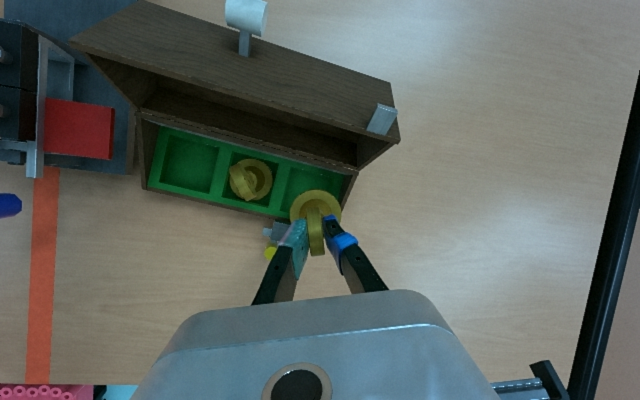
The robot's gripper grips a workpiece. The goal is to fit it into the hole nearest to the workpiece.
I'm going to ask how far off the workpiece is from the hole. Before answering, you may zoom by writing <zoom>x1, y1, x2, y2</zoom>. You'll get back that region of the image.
<zoom>230, 140, 380, 290</zoom>
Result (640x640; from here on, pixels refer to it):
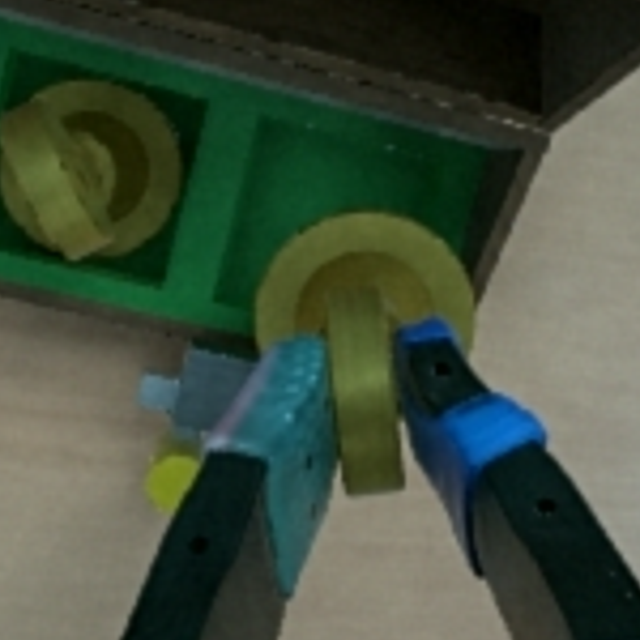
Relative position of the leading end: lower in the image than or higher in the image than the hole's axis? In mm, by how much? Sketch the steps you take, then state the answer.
Leading end at (365, 315), hole at (329, 231)
Gap along the axis ≈ 45.2 mm
Pushed straight in, it lands at (340, 283)
Its miss has a component of 52.8 px down in the image
Scale that way ≈ 4.45 px/mm
Offset = 52.8 / 4.45 = 11.9 mm
Final answer: 11.9 mm lower
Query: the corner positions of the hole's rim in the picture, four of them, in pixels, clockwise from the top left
(258, 111), (447, 161), (398, 346), (210, 302)
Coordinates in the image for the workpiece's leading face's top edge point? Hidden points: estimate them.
(365, 208)
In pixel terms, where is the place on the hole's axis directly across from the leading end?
(352, 252)
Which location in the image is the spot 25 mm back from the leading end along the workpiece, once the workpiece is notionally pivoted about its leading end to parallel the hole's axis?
(383, 339)
